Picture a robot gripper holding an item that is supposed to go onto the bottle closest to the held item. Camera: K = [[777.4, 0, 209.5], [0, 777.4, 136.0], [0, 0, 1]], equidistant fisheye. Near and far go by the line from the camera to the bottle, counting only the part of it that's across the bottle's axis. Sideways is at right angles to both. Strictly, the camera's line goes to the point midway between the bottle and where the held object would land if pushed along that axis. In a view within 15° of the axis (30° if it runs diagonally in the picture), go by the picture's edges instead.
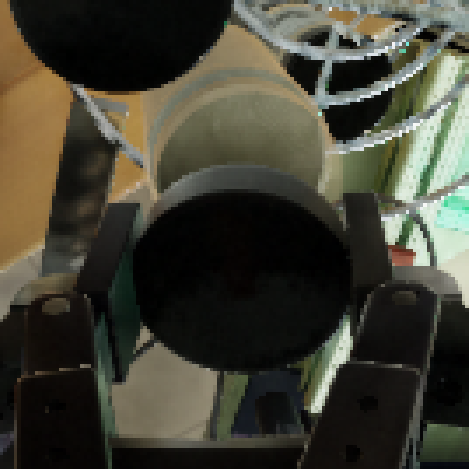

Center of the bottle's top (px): (242, 165)
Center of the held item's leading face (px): (243, 258)
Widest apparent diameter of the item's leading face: 211 px
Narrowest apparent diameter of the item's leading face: 178 px
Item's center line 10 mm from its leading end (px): (240, 285)
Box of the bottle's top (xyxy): [159, 83, 323, 240]
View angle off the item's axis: 33°
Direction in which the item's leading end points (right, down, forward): [0.09, -0.40, 0.91]
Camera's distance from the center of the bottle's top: 17.5 cm
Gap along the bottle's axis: 16.8 mm
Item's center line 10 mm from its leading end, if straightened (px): (251, 279)
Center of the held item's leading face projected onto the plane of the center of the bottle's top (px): (232, 227)
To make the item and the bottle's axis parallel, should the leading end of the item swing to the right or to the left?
Left
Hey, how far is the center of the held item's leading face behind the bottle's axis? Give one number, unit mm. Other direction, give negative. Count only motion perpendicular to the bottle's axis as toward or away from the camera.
13.5
